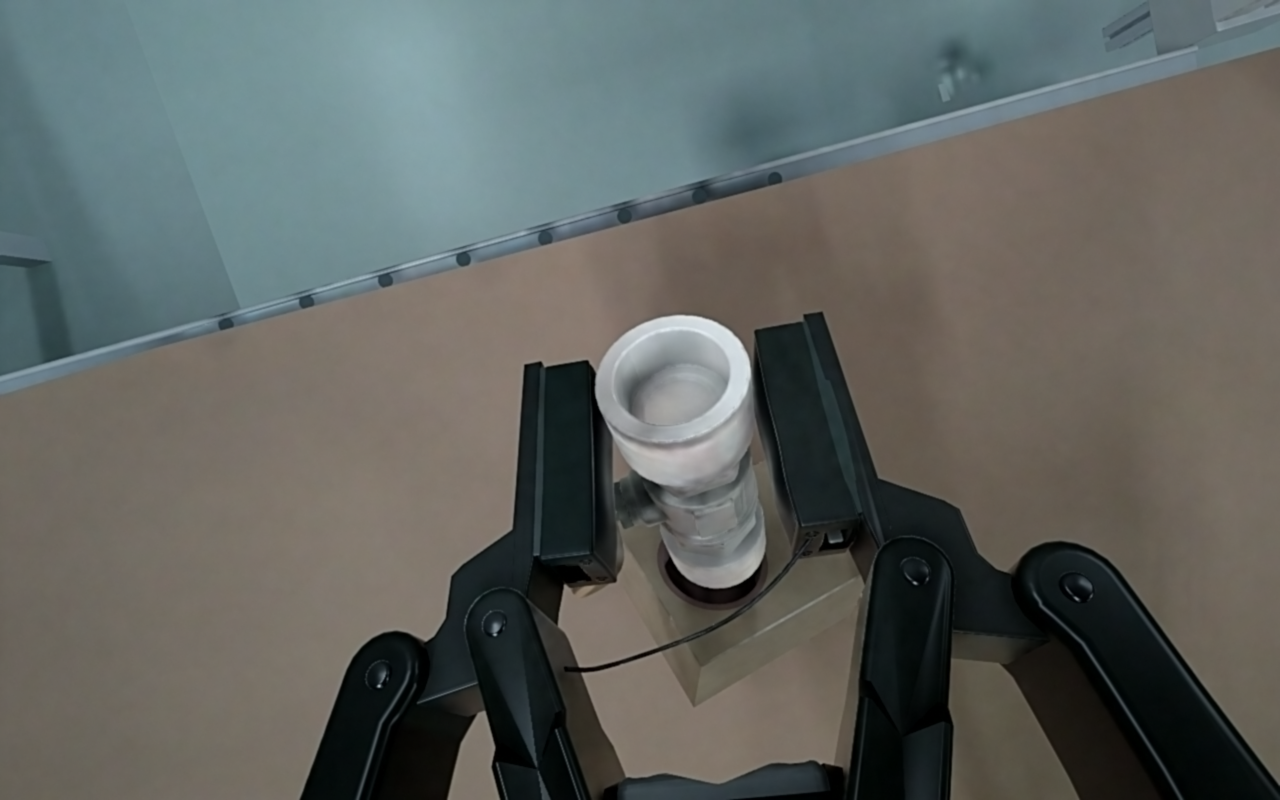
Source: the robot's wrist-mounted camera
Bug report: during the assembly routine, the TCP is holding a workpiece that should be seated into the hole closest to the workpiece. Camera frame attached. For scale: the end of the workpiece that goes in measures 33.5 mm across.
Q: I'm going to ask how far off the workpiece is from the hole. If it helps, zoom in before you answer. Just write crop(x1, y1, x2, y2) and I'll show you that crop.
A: crop(450, 220, 940, 710)
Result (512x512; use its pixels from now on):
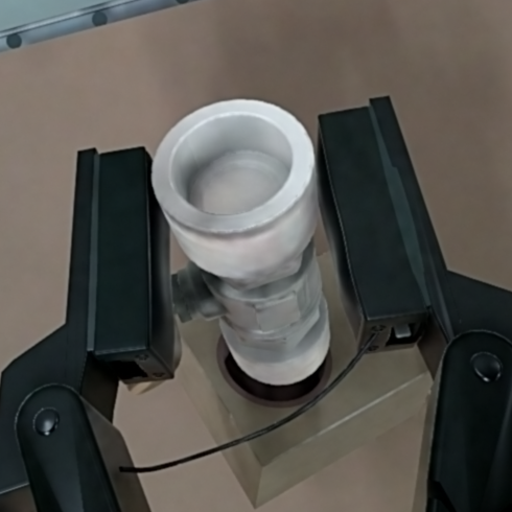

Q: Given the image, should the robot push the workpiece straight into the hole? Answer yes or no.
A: No. Tilt the workpiece's back end 9° right and 17° away from the camera, pivoting on its leading end. Then push it straight in.

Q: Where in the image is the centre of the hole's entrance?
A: [274, 354]

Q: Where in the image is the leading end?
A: [278, 334]

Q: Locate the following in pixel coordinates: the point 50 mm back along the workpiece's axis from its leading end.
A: [260, 269]

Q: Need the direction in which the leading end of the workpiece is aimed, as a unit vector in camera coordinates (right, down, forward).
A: [0.20, 0.55, 0.81]

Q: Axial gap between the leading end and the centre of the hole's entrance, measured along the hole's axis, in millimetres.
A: 12.4 mm

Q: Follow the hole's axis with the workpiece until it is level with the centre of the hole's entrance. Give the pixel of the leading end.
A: [275, 356]
